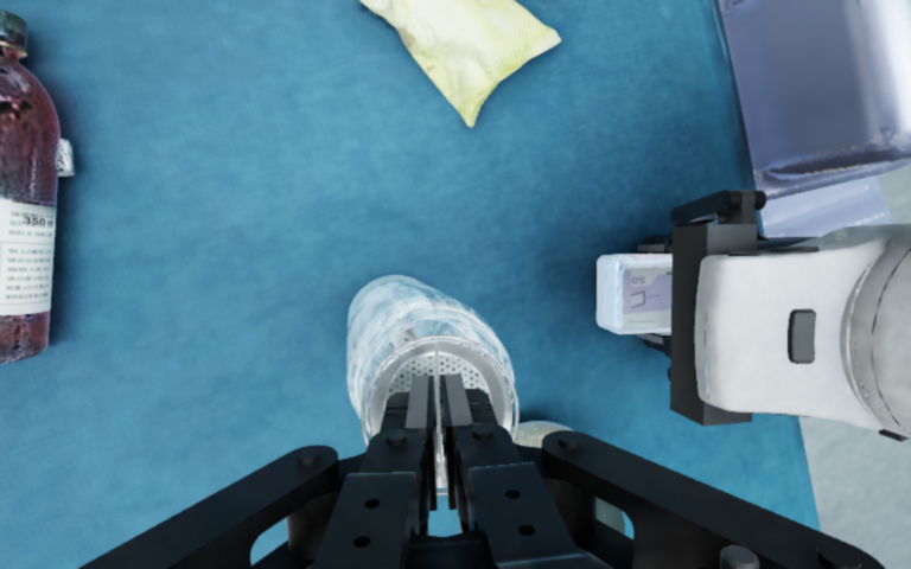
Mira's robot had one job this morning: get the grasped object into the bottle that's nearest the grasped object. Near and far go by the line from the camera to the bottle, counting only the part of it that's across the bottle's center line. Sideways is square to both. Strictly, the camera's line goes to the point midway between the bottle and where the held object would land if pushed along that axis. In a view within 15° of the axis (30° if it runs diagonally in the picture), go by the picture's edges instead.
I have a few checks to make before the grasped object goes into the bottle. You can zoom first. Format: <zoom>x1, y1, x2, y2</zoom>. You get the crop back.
<zoom>260, 250, 560, 550</zoom>
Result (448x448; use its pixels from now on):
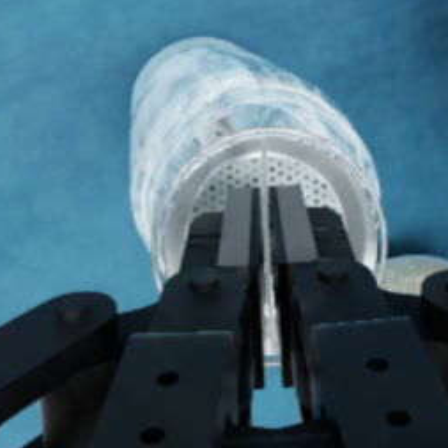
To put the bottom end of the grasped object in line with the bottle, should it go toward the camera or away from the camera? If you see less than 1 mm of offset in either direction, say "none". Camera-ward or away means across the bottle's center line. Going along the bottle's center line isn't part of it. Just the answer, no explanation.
none
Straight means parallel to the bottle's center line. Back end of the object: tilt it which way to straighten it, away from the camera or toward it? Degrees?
Away from the camera, 10°
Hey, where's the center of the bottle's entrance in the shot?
[267, 211]
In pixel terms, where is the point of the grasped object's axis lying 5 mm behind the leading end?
[268, 238]
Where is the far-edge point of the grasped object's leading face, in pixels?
[314, 316]
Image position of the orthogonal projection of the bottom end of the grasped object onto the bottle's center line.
[277, 227]
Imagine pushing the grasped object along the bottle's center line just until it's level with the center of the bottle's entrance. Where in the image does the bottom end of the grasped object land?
[257, 219]
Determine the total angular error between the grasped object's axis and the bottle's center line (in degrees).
10
